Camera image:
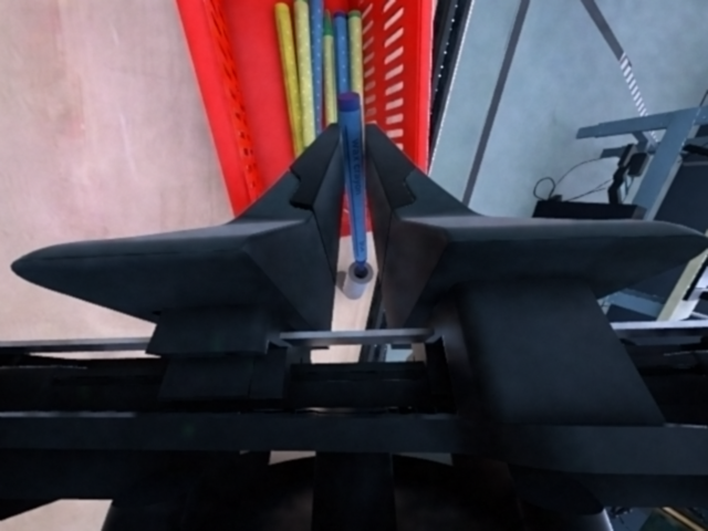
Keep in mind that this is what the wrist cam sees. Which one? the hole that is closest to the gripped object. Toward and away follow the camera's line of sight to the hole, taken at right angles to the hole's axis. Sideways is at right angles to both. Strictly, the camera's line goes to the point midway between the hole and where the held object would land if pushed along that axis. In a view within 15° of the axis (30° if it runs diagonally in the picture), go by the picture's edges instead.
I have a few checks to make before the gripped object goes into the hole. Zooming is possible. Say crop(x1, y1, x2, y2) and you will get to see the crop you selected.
crop(300, 190, 420, 310)
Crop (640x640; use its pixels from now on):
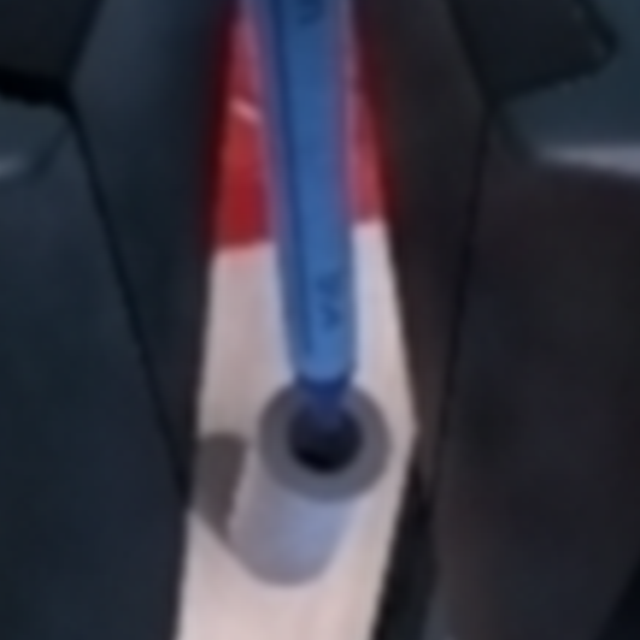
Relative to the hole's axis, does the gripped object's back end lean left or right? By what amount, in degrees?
15 deg left
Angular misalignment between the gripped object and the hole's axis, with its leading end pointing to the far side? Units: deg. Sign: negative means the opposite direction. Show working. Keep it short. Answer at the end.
Leading end at (328, 425)
50 mm back along its center line: (302, 84)
If it were straight, that would be at (425, 192)
The difference has a component of 69.8 px to the far side
At about 9.91 px/mm, that's 69.8 / 9.91 = 7.0 mm
Its back end leans asin(7.0 / 50) = 8° that way, so its leading end points to the near side
Answer: -8
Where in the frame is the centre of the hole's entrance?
(324, 437)
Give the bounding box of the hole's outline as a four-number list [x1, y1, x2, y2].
[285, 400, 363, 474]
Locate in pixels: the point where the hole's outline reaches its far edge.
(338, 403)
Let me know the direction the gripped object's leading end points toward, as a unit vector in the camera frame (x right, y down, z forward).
[0.07, 0.59, 0.80]
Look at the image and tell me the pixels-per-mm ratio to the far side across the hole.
7.6
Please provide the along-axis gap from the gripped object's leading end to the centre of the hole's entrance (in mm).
2.8
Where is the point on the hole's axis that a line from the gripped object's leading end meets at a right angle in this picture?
(328, 428)
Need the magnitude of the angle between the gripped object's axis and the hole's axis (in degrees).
17
